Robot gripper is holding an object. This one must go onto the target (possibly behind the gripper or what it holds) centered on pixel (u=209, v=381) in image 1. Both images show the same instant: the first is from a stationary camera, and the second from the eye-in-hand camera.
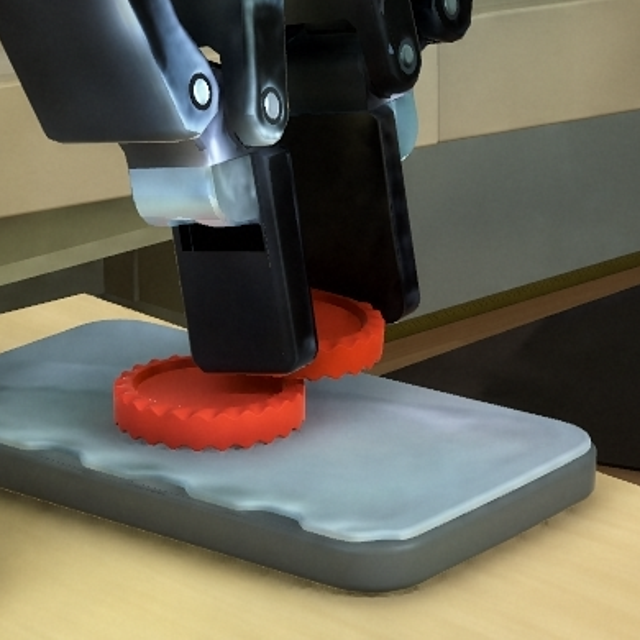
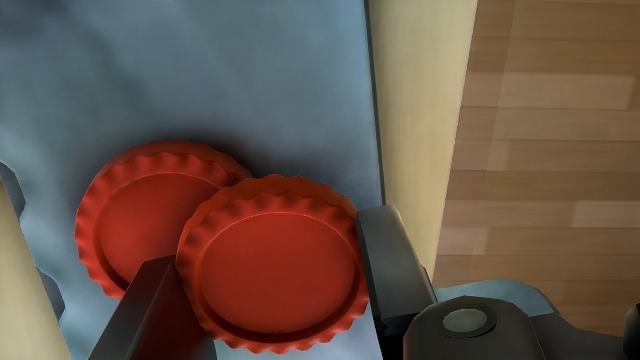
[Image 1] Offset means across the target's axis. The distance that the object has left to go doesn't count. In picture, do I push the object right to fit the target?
No

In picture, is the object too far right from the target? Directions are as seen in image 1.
Yes

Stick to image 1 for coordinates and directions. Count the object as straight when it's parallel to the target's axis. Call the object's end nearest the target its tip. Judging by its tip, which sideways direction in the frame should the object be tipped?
Right

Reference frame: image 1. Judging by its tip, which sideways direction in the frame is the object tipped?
Left

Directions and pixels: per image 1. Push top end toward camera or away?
away

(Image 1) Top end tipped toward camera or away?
toward

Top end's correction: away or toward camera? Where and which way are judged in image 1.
away

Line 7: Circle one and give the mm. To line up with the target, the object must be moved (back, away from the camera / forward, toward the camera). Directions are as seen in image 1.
Forward, toward the camera, 10.4 mm
